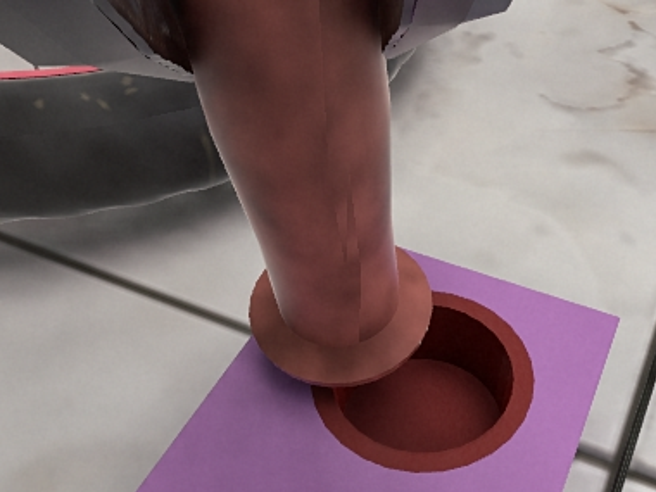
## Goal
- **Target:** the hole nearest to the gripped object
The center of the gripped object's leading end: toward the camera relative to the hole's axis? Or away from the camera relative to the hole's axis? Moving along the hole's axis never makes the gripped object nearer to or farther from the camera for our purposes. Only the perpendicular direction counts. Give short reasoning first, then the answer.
Leading end at [342, 310], hole at [423, 372]
Gap along the axis ≈ 8.2 mm
Pushed straight in, it lands at [345, 332]
Its miss has a component of 45.0 px away from the camera
Scale that way ≈ 3.23 px/mm
Offset = 45.0 / 3.23 = 13.9 mm
So: away
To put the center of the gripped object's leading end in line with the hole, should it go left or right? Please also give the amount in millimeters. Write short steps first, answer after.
Leading end at [342, 310], hole at [423, 372]
Gap along the axis ≈ 8.2 mm
Pushed straight in, it lands at [345, 332]
Its miss has a component of 74.3 px left
Scale that way ≈ 4.07 px/mm
Offset = 74.3 / 4.07 = 18.3 mm
So: right, 18.3 mm
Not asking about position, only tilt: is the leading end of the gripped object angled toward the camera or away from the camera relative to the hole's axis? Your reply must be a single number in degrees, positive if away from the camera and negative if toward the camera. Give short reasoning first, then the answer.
Leading end at [342, 310]
50 mm back along its center line: [305, 135]
If it were straight, that would be at [314, 115]
The difference has a component of 18.3 px toward the camera
At about 3.54 px/mm, that's 18.3 / 3.54 = 5.2 mm
Its upper end leans asin(5.2 / 50) = 6° that way, so its leading end points away from the camera
So: +6
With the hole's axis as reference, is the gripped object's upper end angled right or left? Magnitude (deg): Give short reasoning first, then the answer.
Leading end at [342, 310]
50 mm back along its center line: [305, 135]
If it were straight, that would be at [314, 115]
The difference has a component of 8.6 px left
At about 5.95 px/mm, that's 8.6 / 5.95 = 1.4 mm
Its upper end leans asin(1.4 / 50) = 2° that way, so its leading end points right
So: left, 2°
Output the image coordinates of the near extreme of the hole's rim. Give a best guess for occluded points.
[431, 452]
